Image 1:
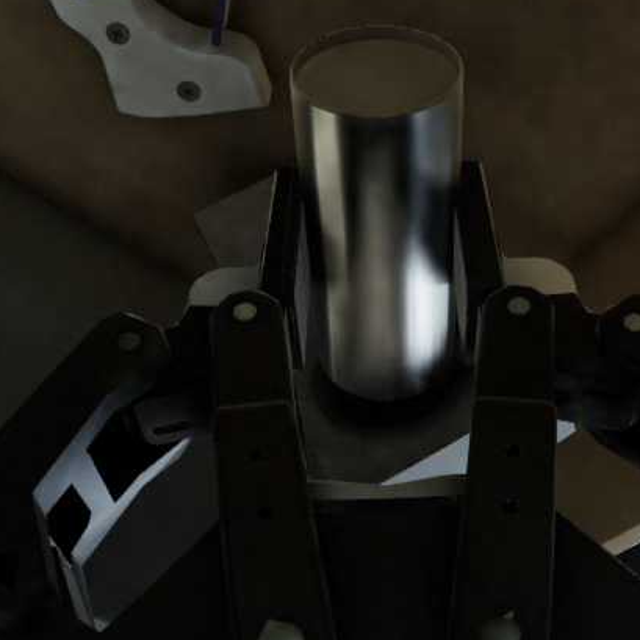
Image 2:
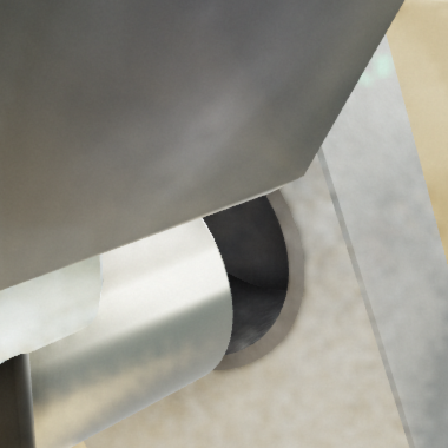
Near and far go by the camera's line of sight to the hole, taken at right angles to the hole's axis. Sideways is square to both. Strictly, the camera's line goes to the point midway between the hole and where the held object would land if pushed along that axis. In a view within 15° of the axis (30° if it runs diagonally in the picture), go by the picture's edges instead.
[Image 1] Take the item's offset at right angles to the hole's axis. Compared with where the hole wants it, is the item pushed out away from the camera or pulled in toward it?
Pushed out

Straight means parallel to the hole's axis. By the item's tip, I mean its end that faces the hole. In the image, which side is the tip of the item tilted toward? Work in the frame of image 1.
Left

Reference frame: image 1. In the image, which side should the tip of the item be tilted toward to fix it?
Right

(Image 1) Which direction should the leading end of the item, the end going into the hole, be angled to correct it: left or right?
right

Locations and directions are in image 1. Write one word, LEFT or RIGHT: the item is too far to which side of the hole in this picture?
RIGHT

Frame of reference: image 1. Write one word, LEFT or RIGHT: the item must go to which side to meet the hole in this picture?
LEFT
